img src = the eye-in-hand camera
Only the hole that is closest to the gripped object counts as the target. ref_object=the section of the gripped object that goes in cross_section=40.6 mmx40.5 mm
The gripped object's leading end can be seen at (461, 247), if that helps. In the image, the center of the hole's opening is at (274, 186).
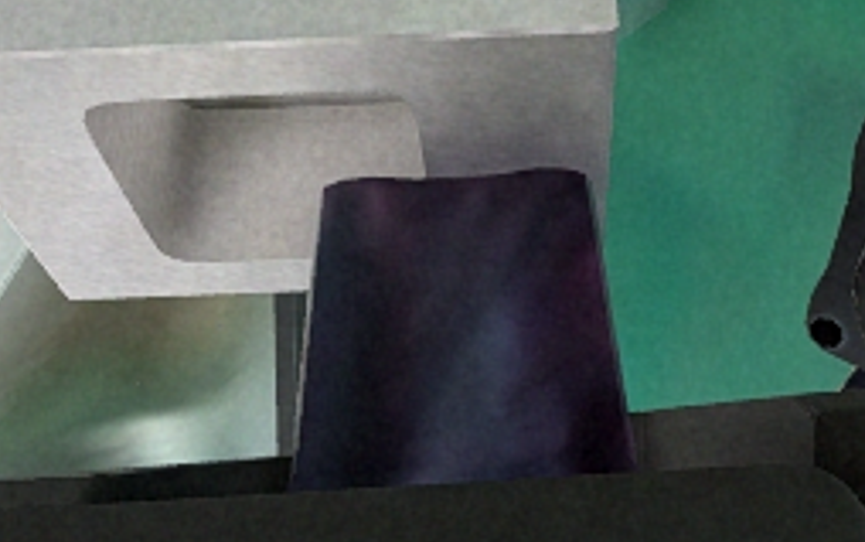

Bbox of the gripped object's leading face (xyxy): [312, 161, 595, 319]
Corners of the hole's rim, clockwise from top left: (70, 103), (410, 88), (440, 253), (165, 264)
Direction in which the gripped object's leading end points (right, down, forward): [-0.04, -0.86, 0.50]
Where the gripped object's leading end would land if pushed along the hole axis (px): (461, 211)
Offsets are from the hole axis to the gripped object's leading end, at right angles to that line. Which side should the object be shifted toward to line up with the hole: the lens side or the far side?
the lens side
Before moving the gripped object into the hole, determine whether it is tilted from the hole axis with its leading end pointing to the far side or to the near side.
Far side
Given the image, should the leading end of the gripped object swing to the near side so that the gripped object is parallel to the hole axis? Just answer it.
Yes
